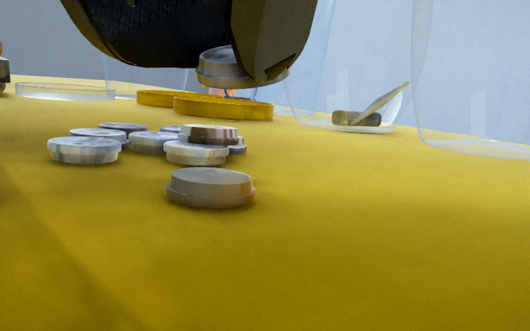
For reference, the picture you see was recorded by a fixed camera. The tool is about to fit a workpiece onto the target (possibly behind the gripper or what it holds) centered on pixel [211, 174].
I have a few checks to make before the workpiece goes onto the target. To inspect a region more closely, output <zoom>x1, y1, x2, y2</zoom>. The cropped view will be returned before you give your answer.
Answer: <zoom>120, 30, 370, 280</zoom>
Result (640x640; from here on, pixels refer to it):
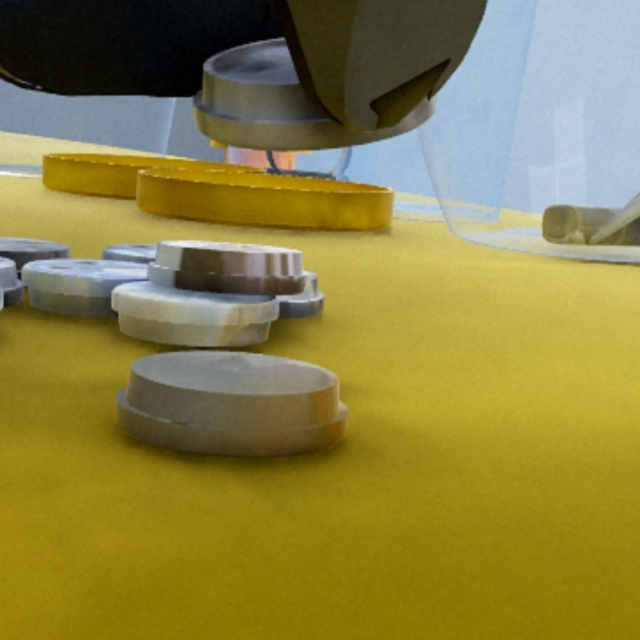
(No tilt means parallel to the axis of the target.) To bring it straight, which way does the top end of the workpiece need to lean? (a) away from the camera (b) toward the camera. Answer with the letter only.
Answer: a
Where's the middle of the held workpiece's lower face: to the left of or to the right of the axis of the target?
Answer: Right
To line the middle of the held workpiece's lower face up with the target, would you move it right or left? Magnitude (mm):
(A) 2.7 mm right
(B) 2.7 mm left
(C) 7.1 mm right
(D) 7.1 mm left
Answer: D
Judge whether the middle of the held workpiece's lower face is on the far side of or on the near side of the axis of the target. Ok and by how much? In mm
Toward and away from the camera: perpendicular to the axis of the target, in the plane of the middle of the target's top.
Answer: 0.6 mm to the near side
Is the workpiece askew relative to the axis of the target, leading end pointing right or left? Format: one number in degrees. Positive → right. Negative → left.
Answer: 9
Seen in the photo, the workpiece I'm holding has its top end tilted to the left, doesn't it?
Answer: Yes
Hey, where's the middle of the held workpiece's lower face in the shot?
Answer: [316, 117]
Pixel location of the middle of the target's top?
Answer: [235, 370]
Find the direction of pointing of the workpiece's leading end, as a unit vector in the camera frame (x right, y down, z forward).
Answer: [0.06, 0.90, 0.42]
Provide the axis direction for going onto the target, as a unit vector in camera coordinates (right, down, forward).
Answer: [-0.08, 0.98, 0.17]
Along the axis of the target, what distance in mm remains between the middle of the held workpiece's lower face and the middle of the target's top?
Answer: 28.4 mm
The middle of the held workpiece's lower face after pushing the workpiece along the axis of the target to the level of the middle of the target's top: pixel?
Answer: [299, 375]
